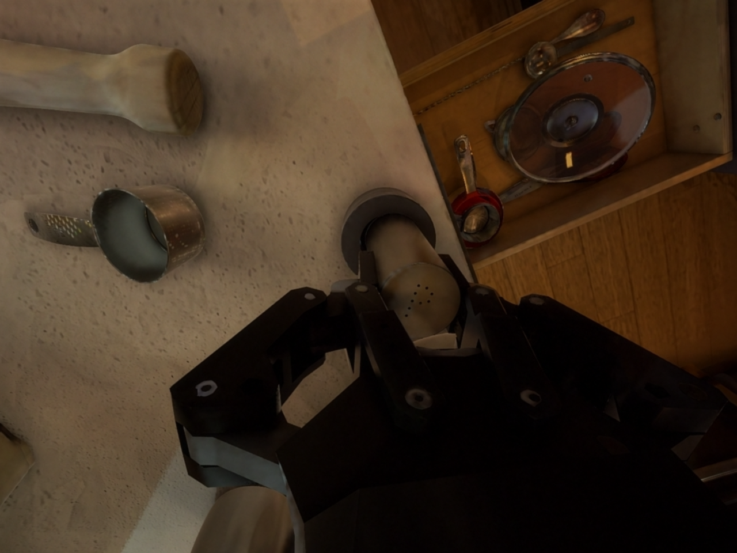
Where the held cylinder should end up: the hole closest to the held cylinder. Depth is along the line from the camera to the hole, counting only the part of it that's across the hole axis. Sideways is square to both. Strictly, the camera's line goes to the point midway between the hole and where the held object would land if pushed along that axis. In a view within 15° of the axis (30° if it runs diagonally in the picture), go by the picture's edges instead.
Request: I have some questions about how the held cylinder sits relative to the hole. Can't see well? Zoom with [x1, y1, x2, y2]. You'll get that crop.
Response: [290, 190, 470, 370]
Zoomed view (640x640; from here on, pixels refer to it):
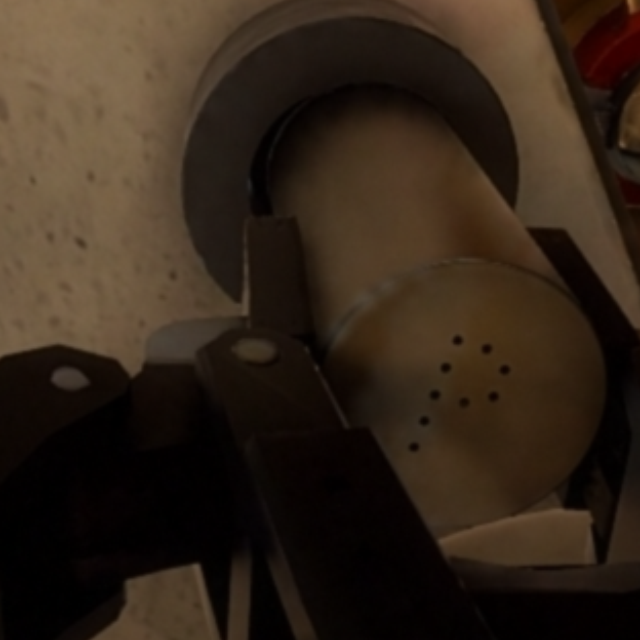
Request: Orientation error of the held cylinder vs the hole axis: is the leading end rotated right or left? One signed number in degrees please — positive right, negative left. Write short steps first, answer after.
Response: Leading end at (365, 177)
50 mm back along its center line: (413, 291)
If it were straight, that would be at (408, 292)
The difference has a component of 4.4 px right
At about 7.84 px/mm, that's 4.4 / 7.84 = 0.6 mm
Its tail end leans asin(0.6 / 50) = 1° that way, so its leading end points left
So: -1
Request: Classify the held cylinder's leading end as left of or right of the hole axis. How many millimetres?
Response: 2.8 mm right
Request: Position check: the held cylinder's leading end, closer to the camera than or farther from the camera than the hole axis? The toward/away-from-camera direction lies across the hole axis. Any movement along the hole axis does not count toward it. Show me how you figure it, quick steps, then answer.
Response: Leading end at (365, 177), hole at (351, 188)
Gap along the axis ≈ 2.4 mm
Pushed straight in, it lands at (363, 173)
Its miss has a component of 10.1 px closer to the camera
Scale that way ≈ 5.69 px/mm
Offset = 10.1 / 5.69 = 1.8 mm
So: closer
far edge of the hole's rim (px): (383, 278)
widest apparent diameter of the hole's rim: 206 px
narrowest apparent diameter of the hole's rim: 196 px
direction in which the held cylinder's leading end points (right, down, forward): [-0.06, -0.39, 0.92]
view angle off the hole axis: 19 degrees
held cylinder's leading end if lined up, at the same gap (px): (352, 193)
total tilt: 1 degree
